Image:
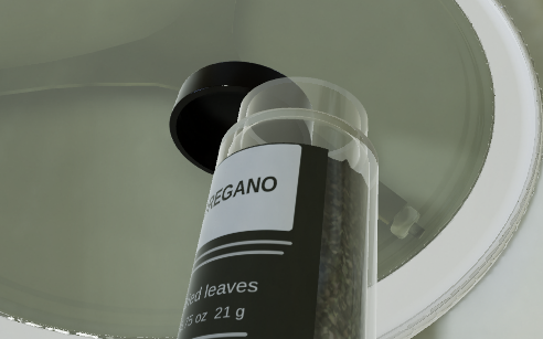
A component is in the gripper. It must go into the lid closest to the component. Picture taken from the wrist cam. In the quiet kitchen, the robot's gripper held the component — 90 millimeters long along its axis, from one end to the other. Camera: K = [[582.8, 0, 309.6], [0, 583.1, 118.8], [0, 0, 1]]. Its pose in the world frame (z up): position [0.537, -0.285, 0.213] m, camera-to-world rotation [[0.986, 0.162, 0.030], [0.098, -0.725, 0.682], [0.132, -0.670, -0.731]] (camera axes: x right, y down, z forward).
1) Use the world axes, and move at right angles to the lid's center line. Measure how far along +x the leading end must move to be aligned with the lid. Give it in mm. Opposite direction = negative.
-18.4
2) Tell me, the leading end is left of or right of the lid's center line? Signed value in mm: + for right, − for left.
17.7
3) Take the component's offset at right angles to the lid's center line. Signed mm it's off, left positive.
-17.7 mm
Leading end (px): (303, 120)
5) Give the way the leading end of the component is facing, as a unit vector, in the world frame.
[-0.02, 1.00, 0.07]
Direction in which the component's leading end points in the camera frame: [0.08, -0.78, 0.63]
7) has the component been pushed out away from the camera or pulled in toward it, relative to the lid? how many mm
pulled in toward the camera, 16.1 mm
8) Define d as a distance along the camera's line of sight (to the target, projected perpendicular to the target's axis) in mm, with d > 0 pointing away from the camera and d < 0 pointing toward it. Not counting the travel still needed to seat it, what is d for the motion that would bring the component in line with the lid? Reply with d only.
16.1
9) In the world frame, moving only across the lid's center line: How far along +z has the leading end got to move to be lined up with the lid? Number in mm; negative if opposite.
-15.3
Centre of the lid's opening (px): (239, 138)
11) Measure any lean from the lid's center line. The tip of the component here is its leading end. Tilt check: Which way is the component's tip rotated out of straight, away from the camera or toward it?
The tip is rotated 5° toward the camera.
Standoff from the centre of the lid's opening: 2.5 mm
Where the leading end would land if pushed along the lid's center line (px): (304, 114)
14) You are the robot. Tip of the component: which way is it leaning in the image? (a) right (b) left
b
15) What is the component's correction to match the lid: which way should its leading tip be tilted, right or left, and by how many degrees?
Right, 2 degrees
